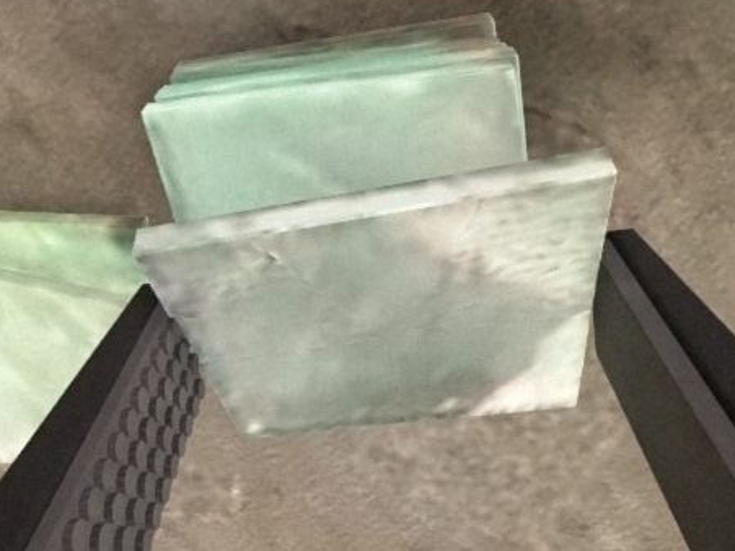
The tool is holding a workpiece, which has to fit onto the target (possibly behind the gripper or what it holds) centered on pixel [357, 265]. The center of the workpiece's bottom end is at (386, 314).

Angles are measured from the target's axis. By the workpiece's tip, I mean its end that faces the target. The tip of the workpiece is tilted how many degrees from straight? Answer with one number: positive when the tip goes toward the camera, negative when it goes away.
+20°
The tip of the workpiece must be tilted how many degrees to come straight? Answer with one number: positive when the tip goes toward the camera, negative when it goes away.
-20°
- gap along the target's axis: 13 mm
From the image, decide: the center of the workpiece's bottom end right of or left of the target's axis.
right
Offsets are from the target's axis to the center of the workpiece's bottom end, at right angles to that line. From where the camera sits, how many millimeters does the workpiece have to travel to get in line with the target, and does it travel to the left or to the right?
5 mm, to the left
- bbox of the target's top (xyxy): [139, 58, 545, 429]
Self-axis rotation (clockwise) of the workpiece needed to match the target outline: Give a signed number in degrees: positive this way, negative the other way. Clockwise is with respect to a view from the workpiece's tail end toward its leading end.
-1
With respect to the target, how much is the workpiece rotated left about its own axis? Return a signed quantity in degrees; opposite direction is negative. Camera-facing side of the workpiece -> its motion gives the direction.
-1
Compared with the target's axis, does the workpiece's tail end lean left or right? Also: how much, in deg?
right, 2°
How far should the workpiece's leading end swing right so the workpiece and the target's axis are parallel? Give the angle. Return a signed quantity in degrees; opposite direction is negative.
+2
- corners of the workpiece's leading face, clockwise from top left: (123, 210), (607, 150), (573, 390), (244, 422)
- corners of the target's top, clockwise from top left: (139, 113), (517, 58), (545, 395), (231, 429)
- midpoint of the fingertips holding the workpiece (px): (388, 293)
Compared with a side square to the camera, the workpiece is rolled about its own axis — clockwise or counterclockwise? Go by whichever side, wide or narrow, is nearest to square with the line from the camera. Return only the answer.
counterclockwise
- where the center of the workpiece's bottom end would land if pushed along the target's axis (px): (383, 265)
